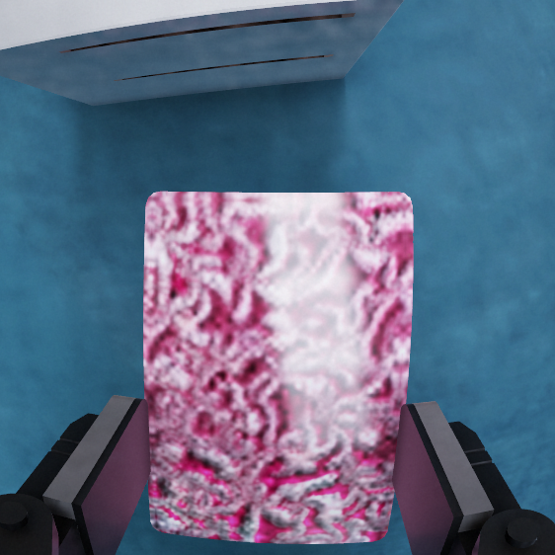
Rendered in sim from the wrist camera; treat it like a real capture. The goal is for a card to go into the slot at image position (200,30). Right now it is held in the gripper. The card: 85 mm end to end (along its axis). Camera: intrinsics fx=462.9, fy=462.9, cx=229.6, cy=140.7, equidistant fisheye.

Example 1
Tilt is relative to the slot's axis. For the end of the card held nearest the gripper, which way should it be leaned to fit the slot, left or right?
right
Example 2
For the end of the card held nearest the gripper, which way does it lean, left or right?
left
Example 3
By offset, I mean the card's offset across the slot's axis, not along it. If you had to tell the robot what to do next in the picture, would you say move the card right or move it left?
I'd say move it left.
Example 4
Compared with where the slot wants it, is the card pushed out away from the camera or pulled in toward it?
Pushed out
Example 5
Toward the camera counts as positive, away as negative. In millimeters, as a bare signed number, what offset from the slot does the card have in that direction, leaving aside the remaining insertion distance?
-5
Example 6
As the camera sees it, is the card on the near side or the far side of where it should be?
the far side
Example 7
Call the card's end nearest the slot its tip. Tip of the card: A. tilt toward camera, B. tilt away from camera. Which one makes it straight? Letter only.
A
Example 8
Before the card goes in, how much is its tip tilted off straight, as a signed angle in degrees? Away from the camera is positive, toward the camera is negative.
+6.9°
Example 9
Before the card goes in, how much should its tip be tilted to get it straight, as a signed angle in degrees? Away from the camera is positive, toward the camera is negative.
-6.9°
